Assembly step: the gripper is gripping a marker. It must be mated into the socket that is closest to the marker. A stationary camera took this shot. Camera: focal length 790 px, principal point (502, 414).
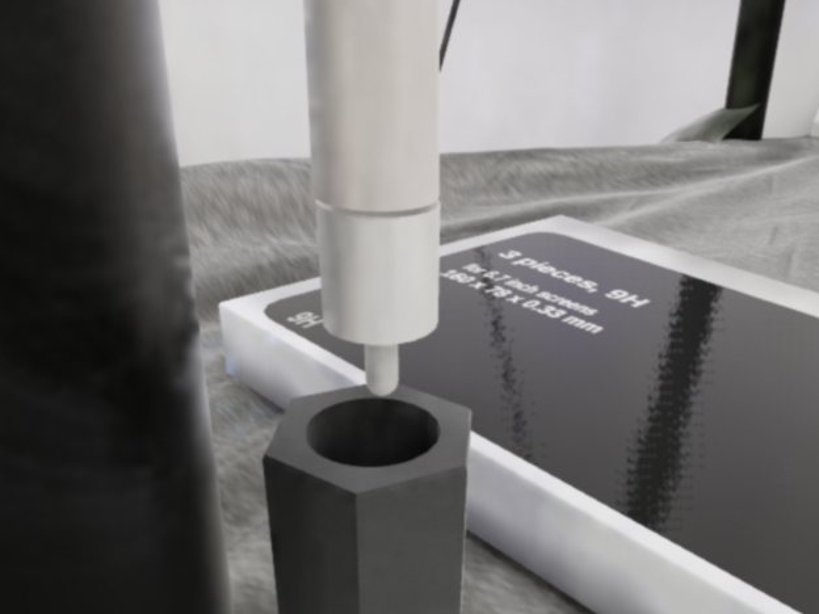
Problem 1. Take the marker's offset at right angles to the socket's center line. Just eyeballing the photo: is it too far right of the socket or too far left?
It's too far right.

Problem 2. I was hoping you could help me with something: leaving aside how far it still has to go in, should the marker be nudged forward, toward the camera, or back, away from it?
forward

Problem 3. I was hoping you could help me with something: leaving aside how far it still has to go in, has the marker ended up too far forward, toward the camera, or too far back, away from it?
back
